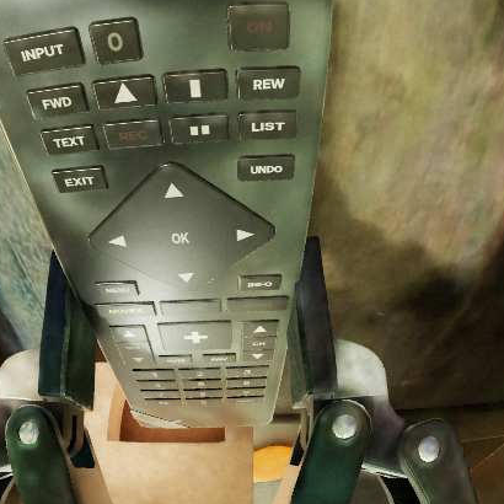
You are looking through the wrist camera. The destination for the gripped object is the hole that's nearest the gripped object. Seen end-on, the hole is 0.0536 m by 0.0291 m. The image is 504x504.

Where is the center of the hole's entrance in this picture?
[166, 411]
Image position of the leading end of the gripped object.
[205, 397]
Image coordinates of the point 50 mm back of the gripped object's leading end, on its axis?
[197, 336]
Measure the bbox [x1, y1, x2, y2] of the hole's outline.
[107, 379, 225, 443]
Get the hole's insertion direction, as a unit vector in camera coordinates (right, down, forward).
[0.11, 0.42, 0.90]
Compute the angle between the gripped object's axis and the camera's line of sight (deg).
22°
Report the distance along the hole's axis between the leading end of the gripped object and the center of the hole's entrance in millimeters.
Can't tell exactly from nearly end-on: probably 5 to 27 mm. A look from the side would help.
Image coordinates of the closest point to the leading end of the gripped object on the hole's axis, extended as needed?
[159, 403]
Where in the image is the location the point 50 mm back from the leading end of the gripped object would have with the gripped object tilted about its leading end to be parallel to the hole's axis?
[199, 370]
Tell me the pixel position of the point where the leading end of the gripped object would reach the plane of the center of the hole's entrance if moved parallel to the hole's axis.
[207, 406]
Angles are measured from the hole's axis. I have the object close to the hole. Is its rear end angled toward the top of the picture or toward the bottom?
Top
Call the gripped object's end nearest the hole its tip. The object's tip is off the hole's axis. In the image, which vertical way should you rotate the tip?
Up
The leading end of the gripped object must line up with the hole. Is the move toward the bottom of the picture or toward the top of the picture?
down
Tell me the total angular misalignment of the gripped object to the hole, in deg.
13°
